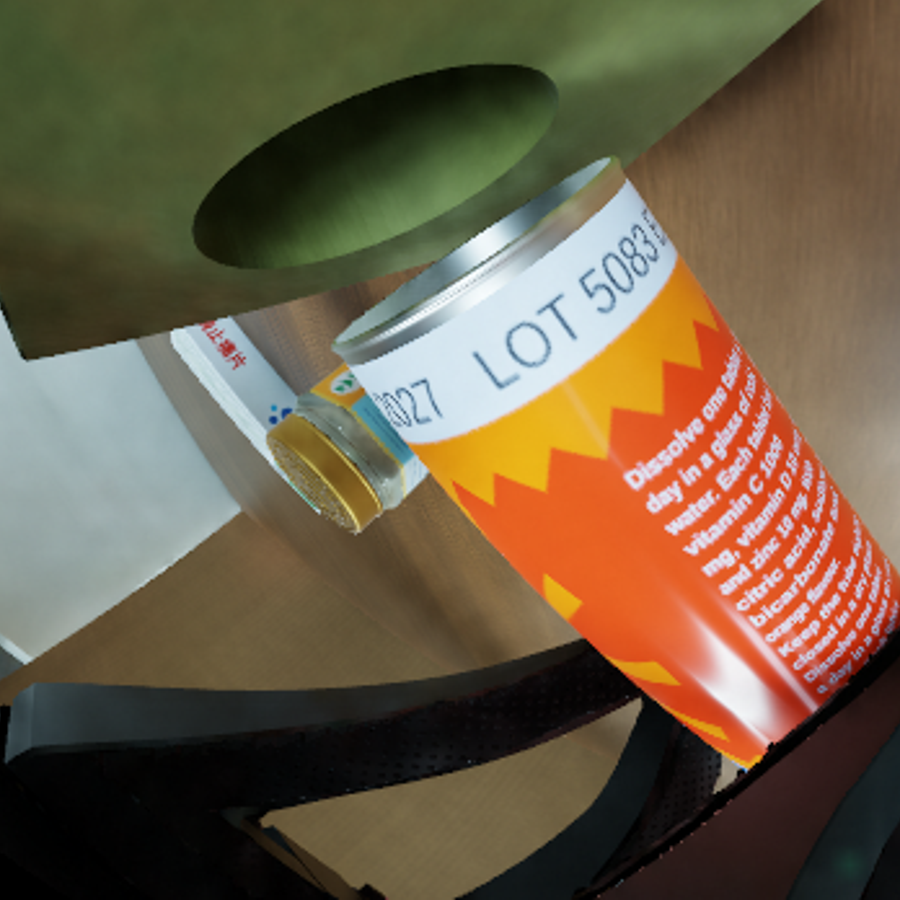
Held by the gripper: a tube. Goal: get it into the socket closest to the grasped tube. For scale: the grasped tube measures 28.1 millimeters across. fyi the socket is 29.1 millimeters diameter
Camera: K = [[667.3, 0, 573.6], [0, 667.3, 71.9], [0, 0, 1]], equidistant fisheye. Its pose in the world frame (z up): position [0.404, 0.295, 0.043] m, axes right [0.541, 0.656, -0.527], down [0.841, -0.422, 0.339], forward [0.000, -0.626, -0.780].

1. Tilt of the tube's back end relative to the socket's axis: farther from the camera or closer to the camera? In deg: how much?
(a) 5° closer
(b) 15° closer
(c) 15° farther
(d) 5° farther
c
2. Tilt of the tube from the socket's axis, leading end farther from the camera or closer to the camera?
closer
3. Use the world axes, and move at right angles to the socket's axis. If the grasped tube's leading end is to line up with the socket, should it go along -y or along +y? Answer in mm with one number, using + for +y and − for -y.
3.6
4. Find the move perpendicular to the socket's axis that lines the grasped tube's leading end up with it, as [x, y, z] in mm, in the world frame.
[-3.0, 3.6, 6.9]
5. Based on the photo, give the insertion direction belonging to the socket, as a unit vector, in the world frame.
[-0.93, -0.20, -0.30]
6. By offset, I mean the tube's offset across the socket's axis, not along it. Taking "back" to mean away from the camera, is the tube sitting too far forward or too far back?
too far back
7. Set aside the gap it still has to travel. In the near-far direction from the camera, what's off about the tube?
It's too far from the camera.
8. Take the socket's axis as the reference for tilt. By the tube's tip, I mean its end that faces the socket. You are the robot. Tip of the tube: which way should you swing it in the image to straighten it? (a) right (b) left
a
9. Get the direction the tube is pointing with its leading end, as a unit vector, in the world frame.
[-1.00, -0.06, -0.03]
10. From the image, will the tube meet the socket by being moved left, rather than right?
Yes
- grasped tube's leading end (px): (471, 249)
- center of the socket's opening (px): (383, 183)
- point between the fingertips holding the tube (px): (819, 621)
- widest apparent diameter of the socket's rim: 393 px
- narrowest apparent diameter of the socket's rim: 145 px
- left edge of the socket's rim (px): (212, 260)
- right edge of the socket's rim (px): (558, 103)
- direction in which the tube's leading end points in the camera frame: [-0.56, -0.83, 0.06]
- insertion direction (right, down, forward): [-0.48, -0.80, 0.36]
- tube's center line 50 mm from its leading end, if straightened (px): (760, 726)
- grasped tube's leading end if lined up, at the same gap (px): (415, 252)
